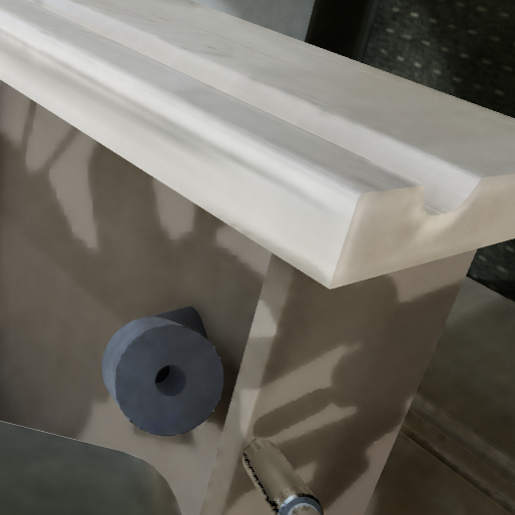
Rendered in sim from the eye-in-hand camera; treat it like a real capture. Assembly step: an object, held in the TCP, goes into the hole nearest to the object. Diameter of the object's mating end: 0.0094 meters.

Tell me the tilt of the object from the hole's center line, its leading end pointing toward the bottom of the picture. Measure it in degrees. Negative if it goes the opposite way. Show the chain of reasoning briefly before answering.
Leading end at (250, 443)
30 mm back along its center line: (280, 486)
If it were straight, that would be at (295, 477)
The difference has a component of 8.0 px toward the bottom of the picture
At about 4.52 px/mm, that's 8.0 / 4.52 = 1.8 mm
Its rear end leans asin(1.8 / 30) = 3° that way, so its leading end points toward the top of the picture
=> -3
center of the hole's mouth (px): (170, 380)
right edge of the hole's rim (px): (186, 379)
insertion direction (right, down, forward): [-0.30, -0.04, 0.95]
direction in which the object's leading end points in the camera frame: [-0.19, -0.10, 0.98]
